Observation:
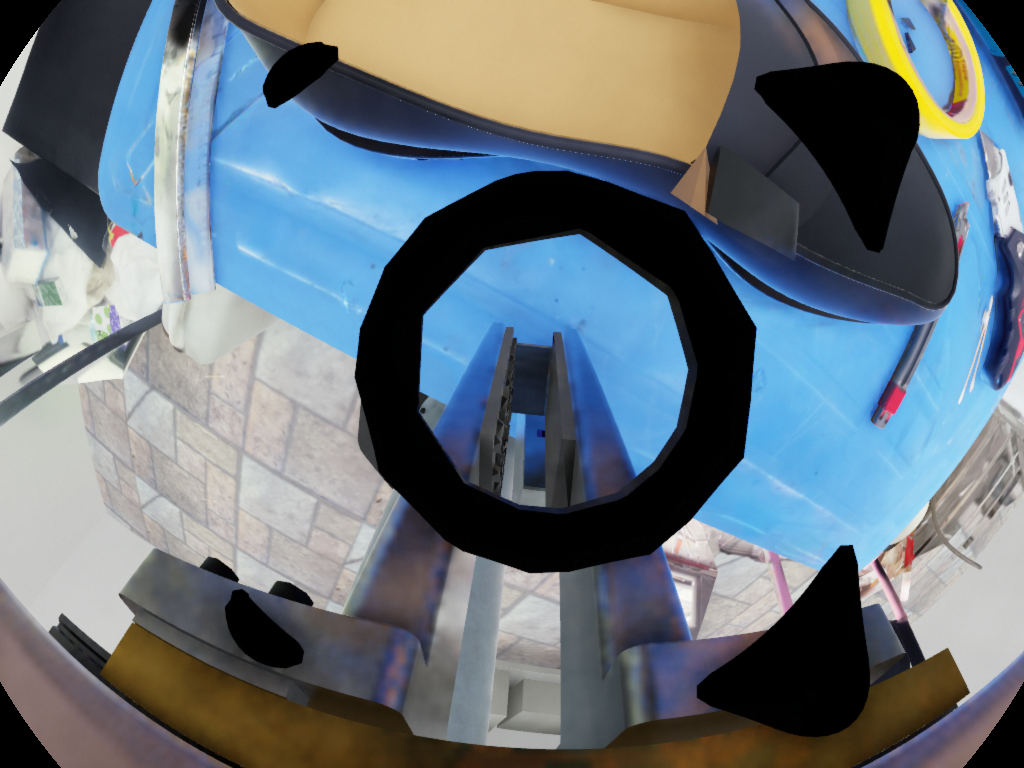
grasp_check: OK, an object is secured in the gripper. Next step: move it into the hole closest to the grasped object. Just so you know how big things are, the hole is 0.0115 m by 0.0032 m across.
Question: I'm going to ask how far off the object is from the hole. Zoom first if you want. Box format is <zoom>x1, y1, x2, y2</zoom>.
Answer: <zoom>410, 330, 590, 510</zoom>
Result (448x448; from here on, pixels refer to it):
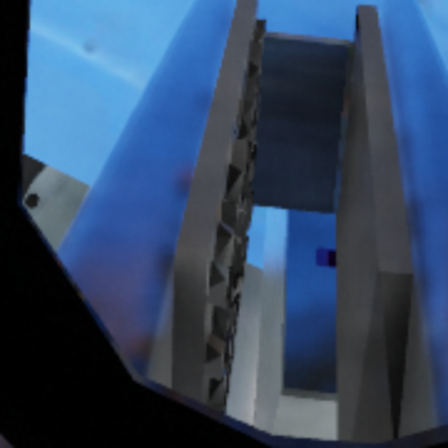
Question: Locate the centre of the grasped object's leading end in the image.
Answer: (291, 210)
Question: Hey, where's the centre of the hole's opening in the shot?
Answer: (375, 264)
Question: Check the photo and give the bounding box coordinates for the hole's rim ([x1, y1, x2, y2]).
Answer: [327, 250, 423, 276]
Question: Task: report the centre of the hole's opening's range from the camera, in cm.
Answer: 11.7 cm
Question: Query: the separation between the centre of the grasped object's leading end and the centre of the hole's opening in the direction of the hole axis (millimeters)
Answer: 8 mm
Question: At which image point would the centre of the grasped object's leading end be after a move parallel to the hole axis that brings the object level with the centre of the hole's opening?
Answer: (280, 267)
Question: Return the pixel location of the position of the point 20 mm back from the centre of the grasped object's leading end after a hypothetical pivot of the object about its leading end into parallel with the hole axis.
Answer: (324, 38)
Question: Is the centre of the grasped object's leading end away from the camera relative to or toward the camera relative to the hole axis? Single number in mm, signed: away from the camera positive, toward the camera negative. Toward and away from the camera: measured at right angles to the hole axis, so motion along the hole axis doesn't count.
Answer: -5
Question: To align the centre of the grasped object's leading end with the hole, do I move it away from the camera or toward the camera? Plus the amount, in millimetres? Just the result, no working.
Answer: away, 5 mm
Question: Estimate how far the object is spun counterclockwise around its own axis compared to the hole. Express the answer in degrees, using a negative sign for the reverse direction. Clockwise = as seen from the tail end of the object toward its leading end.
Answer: -3
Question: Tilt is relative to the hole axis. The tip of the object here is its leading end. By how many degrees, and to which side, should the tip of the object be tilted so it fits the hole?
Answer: 4° to the left
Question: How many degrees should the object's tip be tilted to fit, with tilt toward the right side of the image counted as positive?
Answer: -4°
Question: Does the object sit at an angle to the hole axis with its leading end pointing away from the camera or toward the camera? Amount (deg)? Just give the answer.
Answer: away, 1 degree
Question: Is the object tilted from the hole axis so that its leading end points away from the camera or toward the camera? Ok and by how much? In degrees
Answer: away, 1 degree
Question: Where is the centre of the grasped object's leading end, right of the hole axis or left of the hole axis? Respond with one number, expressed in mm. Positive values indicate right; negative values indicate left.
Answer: -10
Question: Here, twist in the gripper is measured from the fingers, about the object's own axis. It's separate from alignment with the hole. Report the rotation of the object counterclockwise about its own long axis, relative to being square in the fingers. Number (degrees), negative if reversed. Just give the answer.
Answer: -2
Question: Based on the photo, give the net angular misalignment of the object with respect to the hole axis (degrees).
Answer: 4 degrees
